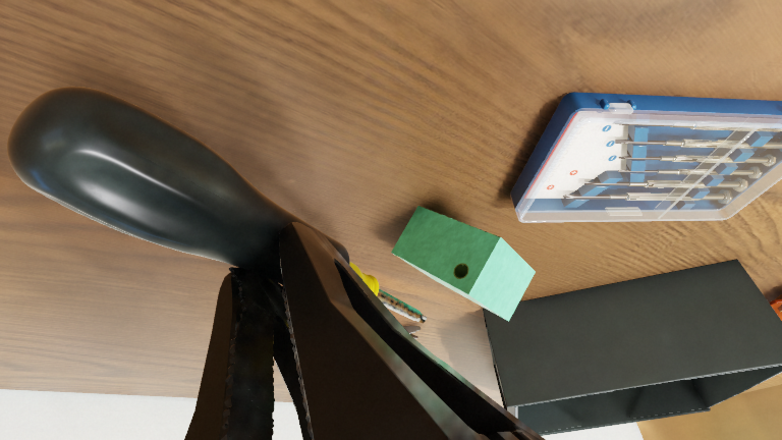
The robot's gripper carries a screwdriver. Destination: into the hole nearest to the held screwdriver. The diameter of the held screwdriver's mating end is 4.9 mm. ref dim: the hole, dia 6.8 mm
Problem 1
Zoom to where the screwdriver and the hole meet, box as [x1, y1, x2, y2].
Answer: [330, 190, 560, 420]
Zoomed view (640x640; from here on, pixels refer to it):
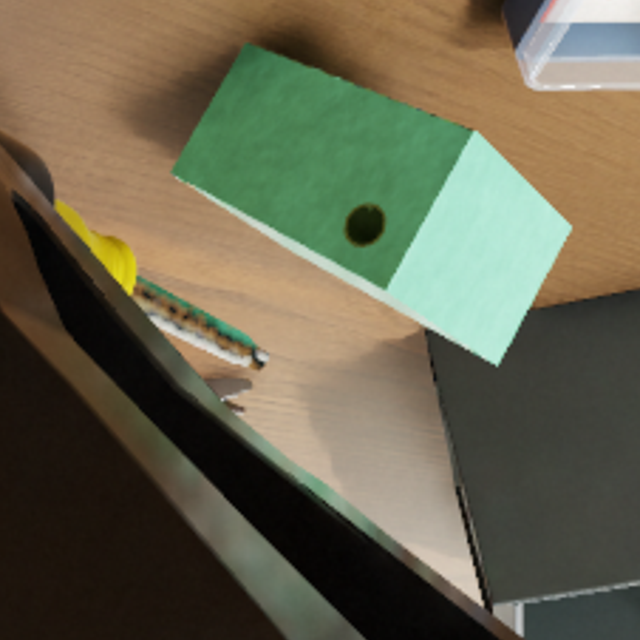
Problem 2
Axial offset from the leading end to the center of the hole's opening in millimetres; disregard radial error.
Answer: 10.7 mm
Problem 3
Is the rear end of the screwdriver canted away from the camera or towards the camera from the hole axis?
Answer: towards
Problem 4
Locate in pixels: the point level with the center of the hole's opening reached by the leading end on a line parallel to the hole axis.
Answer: x=299, y=378
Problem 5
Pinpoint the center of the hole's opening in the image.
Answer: x=364, y=225
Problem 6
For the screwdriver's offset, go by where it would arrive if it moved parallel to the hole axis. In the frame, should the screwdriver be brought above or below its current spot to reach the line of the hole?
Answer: Above
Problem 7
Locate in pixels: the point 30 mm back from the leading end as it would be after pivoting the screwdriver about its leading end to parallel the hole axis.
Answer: x=151, y=305
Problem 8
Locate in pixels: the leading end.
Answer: x=265, y=361
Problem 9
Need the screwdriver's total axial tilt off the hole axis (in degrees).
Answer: 7.2°
